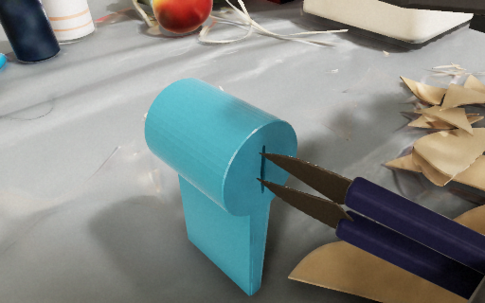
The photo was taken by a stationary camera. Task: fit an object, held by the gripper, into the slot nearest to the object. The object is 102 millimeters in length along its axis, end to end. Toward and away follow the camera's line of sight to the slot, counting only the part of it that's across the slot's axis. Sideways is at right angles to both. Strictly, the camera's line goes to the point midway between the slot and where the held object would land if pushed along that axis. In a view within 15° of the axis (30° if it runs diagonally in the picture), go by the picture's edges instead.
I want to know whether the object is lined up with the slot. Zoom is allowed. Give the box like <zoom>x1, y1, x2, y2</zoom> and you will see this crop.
<zoom>195, 13, 485, 303</zoom>
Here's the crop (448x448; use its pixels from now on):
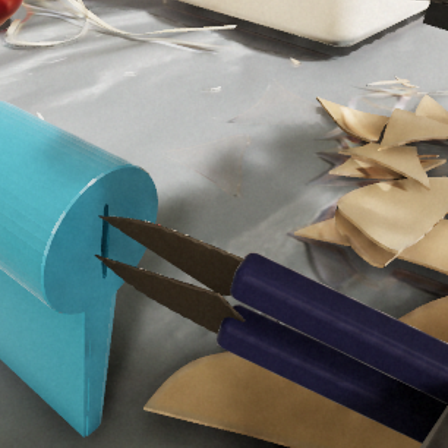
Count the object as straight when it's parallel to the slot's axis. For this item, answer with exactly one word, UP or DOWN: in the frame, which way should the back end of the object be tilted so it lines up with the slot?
DOWN
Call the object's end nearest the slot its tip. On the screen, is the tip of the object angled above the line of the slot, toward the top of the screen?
No
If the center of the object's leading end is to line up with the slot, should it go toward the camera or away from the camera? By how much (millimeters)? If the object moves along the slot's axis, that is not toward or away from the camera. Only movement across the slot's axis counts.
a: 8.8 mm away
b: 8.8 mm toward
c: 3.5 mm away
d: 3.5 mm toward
a
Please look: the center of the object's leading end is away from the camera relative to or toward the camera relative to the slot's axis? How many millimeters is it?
Toward, 8.8 mm
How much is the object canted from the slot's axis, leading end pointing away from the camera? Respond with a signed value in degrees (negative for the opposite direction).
-10
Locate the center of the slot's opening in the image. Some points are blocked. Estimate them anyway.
(105, 243)
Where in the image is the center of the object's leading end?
(96, 235)
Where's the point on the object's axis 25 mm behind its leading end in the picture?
(197, 284)
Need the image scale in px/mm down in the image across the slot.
4.2
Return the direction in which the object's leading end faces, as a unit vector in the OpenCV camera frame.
[-0.82, -0.38, 0.43]
